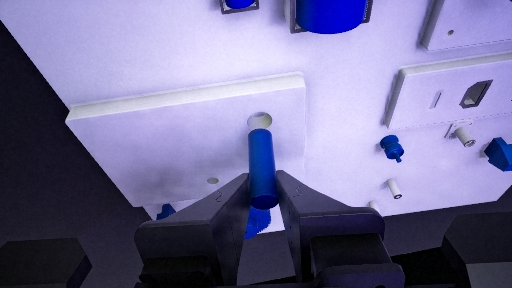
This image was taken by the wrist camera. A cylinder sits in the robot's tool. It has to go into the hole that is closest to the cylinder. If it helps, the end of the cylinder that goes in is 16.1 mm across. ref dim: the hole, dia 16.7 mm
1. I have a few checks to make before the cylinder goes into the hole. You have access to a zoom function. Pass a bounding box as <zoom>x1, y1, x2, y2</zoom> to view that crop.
<zoom>190, 80, 330, 220</zoom>
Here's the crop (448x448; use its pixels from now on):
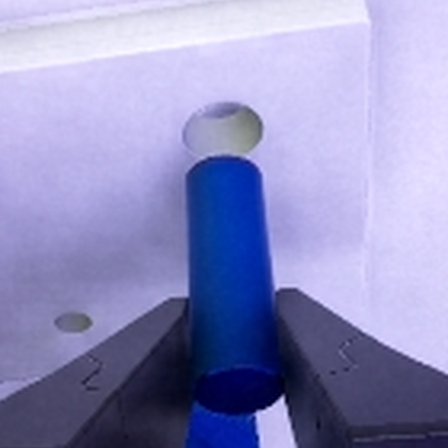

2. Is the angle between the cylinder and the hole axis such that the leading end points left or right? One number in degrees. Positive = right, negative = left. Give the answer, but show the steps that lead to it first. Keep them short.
Leading end at (223, 180)
30 mm back along its center line: (231, 299)
If it were straight, that would be at (240, 298)
The difference has a component of 9.2 px left
At about 5.45 px/mm, that's 9.2 / 5.45 = 1.7 mm
Its tail end leans asin(1.7 / 30) = 3° that way, so its leading end points right
=> 3

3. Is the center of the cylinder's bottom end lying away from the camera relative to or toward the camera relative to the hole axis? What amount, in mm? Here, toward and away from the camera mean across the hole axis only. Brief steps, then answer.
Leading end at (223, 180), hole at (223, 133)
Gap along the axis ≈ 9.2 mm
Pushed straight in, it lands at (219, 149)
Its miss has a component of 14.9 px away from the camera
Scale that way ≈ 3.43 px/mm
Offset = 14.9 / 3.43 = 4.3 mm
=> 4.3 mm away
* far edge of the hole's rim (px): (227, 161)
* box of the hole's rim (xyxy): [182, 103, 263, 162]
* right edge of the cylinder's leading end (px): (262, 176)
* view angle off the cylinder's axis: 47 degrees
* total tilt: 3 degrees
